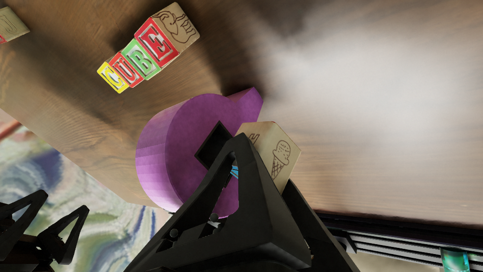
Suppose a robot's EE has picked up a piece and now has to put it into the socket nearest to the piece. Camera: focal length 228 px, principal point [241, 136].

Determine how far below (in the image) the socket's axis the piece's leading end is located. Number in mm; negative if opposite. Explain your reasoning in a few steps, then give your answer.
Leading end at [244, 155], socket at [222, 153]
Gap along the axis ≈ 21.5 mm
Pushed straight in, it lands at [222, 157]
Its miss has a component of 3.9 px down in the image
Scale that way ≈ 1.42 px/mm
Offset = 3.9 / 1.42 = 2.7 mm
Final answer: 2.7
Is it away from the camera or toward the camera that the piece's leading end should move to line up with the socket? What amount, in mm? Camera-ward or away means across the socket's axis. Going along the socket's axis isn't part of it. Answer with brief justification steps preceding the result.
Leading end at [244, 155], socket at [222, 153]
Gap along the axis ≈ 21.5 mm
Pushed straight in, it lands at [222, 157]
Its miss has a component of 0.3 px toward the camera
Scale that way ≈ 1.05 px/mm
Offset = 0.3 / 1.05 = 0.3 mm
Final answer: 0.3 mm away
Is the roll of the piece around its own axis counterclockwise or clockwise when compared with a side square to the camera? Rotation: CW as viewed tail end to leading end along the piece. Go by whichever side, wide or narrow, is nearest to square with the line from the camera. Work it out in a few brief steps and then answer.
Across its leading end, its midline runs from [233, 175] to [255, 136]
Square to the camera, that would run from [241, 178] to [247, 132]
So it's rolled about 28° clockwise
Final answer: clockwise
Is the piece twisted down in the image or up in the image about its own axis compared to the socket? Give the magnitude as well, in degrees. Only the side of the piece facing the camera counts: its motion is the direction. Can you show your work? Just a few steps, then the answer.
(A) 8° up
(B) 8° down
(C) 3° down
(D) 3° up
Across its leading end, its midline runs from [233, 175] to [255, 136]
Matched to the socket, that would run from [231, 173] to [257, 138]
So it's rolled about 8° down in the image
Final answer: B
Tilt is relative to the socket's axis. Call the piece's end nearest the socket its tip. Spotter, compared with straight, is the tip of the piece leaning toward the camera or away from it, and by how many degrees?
Away from the camera, 10°
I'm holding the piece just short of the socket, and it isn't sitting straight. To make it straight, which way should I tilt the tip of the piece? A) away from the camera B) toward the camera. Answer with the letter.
B
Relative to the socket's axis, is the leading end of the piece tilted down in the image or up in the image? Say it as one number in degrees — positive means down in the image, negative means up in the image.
-8
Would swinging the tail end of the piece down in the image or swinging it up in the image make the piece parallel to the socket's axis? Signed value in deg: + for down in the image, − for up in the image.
-8
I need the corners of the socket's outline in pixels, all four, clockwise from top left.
[219, 123], [243, 152], [225, 185], [196, 155]
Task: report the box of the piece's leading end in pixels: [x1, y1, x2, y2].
[216, 122, 268, 187]
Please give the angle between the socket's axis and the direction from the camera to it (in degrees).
42
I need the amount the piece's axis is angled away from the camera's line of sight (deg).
38
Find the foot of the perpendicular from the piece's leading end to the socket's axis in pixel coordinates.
[244, 151]
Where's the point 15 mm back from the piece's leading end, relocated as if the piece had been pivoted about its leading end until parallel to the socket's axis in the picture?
[263, 153]
